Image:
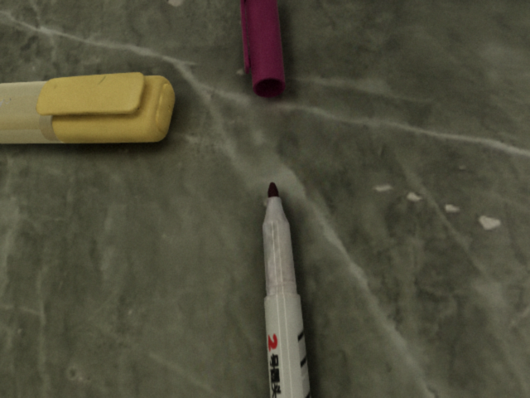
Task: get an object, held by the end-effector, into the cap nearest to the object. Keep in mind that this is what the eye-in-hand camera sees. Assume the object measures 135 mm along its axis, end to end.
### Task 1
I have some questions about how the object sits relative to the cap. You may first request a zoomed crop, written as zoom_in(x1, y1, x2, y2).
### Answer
zoom_in(140, 0, 390, 250)
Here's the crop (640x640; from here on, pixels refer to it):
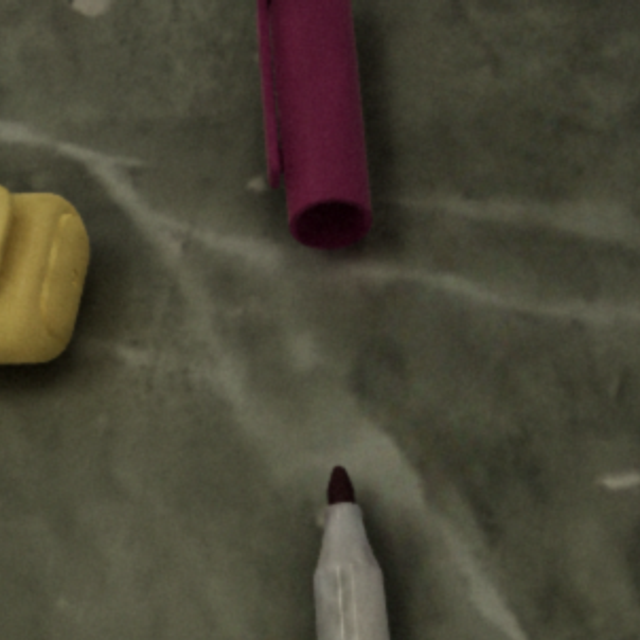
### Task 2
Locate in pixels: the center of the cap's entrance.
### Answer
(330, 225)
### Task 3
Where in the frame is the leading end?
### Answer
(338, 466)
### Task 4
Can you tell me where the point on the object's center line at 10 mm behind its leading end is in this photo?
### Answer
(345, 544)
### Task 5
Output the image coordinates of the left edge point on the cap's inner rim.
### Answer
(294, 228)
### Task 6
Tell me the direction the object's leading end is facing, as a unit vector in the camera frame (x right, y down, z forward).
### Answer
[-0.07, -0.91, 0.40]
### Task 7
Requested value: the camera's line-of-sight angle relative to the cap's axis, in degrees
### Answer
53
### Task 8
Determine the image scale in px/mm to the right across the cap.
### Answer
7.7
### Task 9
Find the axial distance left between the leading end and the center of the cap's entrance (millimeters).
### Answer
33.7
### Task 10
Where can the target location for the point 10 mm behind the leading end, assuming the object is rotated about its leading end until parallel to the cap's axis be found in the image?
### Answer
(345, 544)
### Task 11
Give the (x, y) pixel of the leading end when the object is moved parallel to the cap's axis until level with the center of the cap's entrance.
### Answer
(317, 234)
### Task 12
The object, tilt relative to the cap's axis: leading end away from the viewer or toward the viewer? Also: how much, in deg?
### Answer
0 degrees
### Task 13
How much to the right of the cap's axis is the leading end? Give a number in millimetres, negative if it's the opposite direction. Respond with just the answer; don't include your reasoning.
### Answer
-1.8
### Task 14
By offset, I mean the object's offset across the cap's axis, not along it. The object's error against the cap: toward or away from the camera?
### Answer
Away
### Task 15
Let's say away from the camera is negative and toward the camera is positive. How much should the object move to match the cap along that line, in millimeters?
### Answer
+1.7 mm
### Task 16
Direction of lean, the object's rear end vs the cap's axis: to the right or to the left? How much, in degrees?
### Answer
0 degrees
